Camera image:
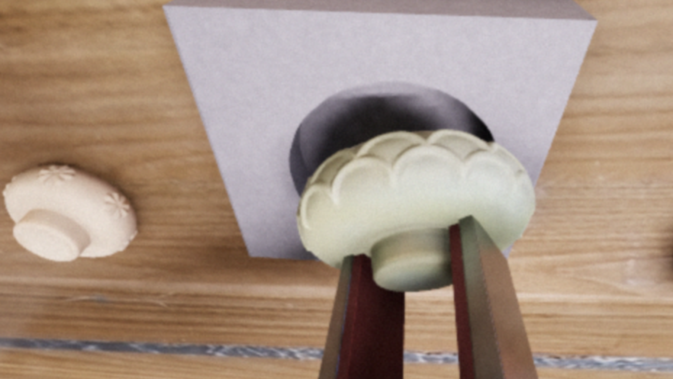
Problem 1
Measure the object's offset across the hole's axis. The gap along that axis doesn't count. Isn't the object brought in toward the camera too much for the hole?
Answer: Yes
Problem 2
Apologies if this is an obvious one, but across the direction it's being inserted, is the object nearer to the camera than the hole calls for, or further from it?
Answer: nearer
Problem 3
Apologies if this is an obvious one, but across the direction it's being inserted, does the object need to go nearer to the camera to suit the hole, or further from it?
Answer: further
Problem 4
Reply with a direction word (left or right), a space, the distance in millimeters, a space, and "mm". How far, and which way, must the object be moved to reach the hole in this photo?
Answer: left 6 mm
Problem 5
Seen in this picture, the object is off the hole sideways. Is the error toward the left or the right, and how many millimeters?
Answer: Toward the right, 6 mm
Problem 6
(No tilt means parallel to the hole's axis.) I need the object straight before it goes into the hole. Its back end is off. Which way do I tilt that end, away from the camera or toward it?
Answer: Toward the camera.
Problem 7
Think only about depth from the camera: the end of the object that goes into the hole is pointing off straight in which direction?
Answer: Toward the camera
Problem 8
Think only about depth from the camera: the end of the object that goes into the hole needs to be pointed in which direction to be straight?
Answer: Away from the camera
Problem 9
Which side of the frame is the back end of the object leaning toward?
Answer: Right
